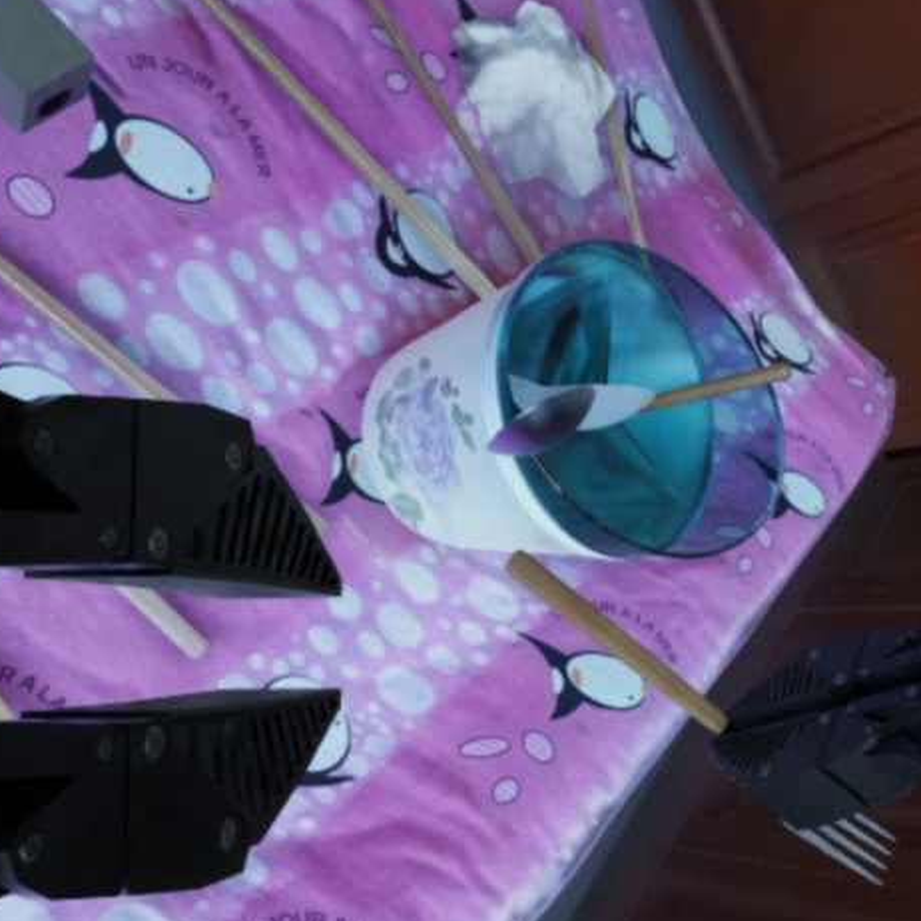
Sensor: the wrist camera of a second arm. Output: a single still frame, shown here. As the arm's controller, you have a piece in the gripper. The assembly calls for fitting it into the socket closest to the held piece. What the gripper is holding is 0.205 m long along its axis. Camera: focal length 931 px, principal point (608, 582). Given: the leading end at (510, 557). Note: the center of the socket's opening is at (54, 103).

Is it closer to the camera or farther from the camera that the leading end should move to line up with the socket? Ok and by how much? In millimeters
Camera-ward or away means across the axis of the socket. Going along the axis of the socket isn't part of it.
farther, 2.2 mm

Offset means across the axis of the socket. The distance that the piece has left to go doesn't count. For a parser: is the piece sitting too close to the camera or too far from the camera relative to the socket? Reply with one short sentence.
It is too close to the camera.

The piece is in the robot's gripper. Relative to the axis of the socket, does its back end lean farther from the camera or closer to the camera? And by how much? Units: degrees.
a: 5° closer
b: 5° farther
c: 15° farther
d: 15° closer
a

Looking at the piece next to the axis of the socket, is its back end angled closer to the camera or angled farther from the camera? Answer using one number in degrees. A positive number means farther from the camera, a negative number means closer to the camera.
-5

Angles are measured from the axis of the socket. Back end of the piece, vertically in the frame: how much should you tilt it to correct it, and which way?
6°, down
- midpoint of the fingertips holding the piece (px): (740, 749)
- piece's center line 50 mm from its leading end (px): (612, 639)
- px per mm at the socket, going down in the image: 3.3
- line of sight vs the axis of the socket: 71°
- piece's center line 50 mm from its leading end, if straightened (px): (600, 646)
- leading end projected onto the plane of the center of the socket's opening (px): (51, 101)
